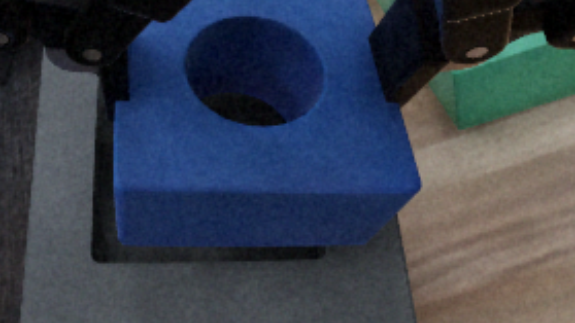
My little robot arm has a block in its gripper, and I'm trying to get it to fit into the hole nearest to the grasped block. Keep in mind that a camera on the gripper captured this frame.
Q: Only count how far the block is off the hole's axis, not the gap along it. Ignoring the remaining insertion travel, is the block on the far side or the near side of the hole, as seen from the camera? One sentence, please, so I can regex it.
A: It is on the far side.
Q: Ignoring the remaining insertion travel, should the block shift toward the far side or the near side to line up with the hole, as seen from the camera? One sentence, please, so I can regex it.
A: It should shift toward the near side.
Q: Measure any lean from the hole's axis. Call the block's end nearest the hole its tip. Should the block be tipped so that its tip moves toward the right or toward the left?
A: Its tip should move toward the right.
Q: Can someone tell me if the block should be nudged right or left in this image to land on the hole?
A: It should be nudged left.
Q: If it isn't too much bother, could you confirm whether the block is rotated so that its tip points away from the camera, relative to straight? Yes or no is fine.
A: No
